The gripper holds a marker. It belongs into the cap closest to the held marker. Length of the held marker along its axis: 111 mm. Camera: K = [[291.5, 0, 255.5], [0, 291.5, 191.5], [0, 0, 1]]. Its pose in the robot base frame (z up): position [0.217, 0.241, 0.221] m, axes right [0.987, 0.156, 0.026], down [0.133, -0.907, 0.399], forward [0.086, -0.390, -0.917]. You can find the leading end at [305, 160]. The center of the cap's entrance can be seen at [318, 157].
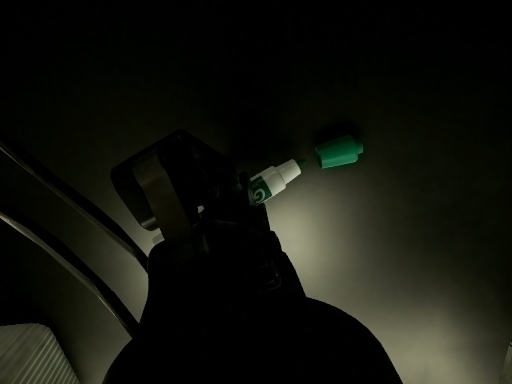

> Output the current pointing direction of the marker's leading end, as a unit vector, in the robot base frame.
[0.78, 0.58, -0.25]

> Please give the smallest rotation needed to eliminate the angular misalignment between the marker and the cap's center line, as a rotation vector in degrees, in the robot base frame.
[6, -13, -12]

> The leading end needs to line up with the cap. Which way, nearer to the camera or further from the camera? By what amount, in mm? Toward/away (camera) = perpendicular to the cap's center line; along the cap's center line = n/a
Unclear from this view: somewhere between 1 mm nearer and 17 mm further. I'd look again from closer, or from another side.

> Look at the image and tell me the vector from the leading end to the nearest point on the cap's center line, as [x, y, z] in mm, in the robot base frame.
[0.3, -0.8, -1.9]

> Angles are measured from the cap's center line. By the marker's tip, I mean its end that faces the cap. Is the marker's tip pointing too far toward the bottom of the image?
No

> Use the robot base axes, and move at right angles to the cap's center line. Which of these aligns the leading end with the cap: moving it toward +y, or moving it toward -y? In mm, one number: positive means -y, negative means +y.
1

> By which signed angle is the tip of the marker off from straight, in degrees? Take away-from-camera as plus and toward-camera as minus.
+10°

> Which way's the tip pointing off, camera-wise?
Away from the camera.

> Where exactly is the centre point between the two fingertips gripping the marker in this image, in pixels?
[241, 195]

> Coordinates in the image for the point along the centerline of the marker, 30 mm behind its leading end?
[267, 183]

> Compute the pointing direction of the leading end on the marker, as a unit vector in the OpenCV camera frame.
[0.85, -0.52, 0.07]

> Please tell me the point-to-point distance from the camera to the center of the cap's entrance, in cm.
20.2 cm

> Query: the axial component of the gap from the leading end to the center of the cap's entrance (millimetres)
9 mm

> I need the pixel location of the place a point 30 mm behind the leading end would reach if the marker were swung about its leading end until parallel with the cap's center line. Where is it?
[262, 172]

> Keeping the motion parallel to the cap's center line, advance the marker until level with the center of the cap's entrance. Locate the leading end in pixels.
[318, 157]
